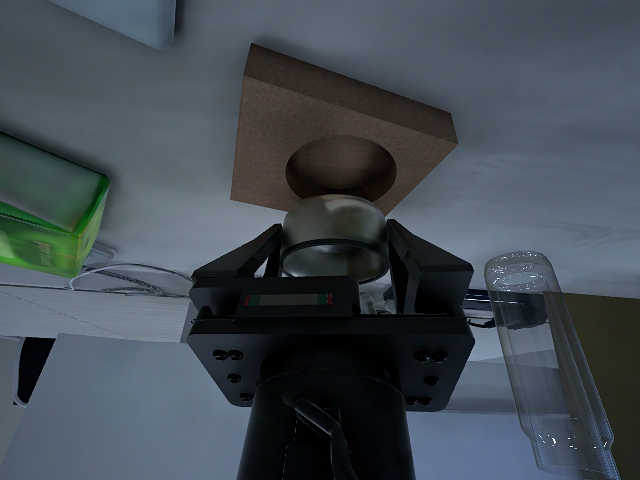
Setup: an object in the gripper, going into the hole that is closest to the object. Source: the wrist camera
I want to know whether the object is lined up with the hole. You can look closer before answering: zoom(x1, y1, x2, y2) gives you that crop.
zoom(230, 90, 440, 300)
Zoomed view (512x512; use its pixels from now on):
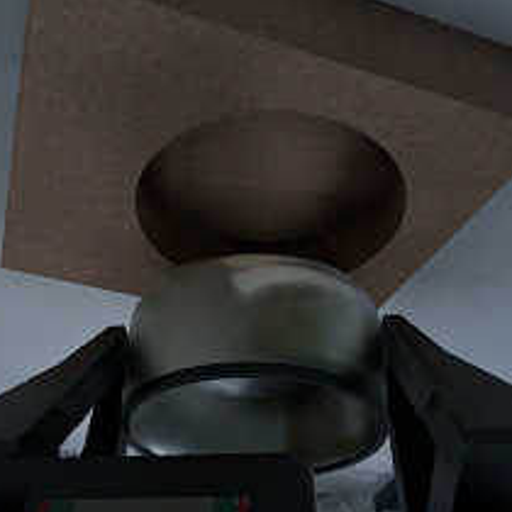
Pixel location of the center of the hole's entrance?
(268, 214)
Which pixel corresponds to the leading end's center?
(254, 314)
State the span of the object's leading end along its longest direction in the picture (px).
221 px
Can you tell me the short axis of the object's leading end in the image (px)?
122 px
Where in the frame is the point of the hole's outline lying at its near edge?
(271, 109)
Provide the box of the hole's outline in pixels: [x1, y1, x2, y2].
[135, 110, 406, 289]
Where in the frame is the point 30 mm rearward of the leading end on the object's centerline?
(253, 407)
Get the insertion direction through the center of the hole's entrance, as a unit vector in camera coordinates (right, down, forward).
[0.03, -0.88, 0.46]
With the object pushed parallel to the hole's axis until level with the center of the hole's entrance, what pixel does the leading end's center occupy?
(255, 271)
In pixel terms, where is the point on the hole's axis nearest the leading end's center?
(268, 260)
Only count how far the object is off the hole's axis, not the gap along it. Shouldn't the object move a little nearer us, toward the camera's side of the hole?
Yes
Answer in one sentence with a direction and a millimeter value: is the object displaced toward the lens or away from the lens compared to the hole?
It is displaced 26.2 mm away from the lens.
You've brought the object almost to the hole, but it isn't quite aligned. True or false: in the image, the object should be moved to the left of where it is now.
False
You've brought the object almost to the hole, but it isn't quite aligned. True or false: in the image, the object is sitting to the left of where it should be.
True
